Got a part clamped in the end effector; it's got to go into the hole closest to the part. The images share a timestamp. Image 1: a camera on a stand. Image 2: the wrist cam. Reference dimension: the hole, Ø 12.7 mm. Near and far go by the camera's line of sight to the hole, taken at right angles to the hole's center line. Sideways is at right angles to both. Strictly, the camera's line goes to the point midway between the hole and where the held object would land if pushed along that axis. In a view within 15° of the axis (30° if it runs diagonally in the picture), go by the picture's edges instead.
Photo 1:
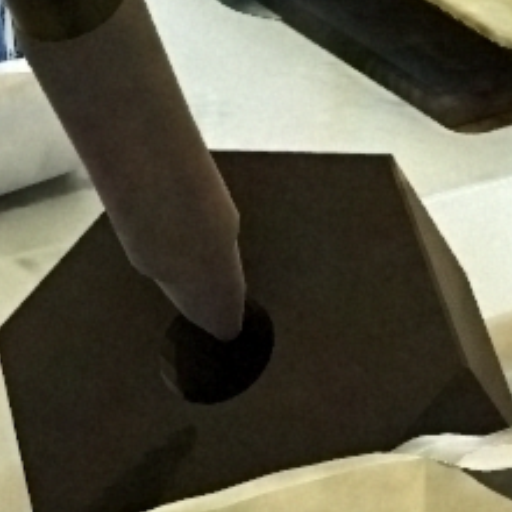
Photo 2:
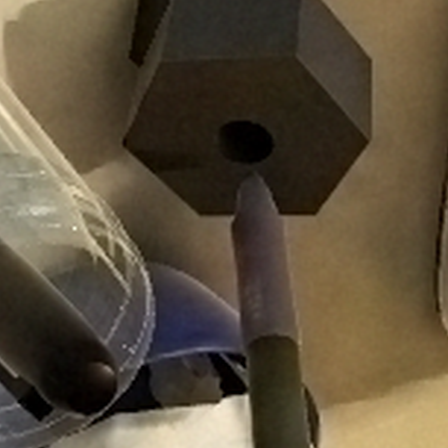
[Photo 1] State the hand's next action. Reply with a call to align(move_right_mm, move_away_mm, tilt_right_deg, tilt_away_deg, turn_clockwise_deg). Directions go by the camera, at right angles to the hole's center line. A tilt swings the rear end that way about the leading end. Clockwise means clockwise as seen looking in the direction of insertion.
align(-2.1, 3.6, -10, -3, 0)
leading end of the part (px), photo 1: x=228, y=330
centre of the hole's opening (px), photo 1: x=216, y=347
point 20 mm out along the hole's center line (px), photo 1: x=135, y=256
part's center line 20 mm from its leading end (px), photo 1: x=170, y=206
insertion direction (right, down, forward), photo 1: [0.38, 0.44, 0.81]
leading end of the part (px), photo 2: x=251, y=174
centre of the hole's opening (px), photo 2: x=244, y=142
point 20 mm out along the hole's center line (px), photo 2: x=235, y=209
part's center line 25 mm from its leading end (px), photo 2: x=261, y=259
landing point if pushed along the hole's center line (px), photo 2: x=253, y=155
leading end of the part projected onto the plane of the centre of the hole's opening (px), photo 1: x=250, y=355
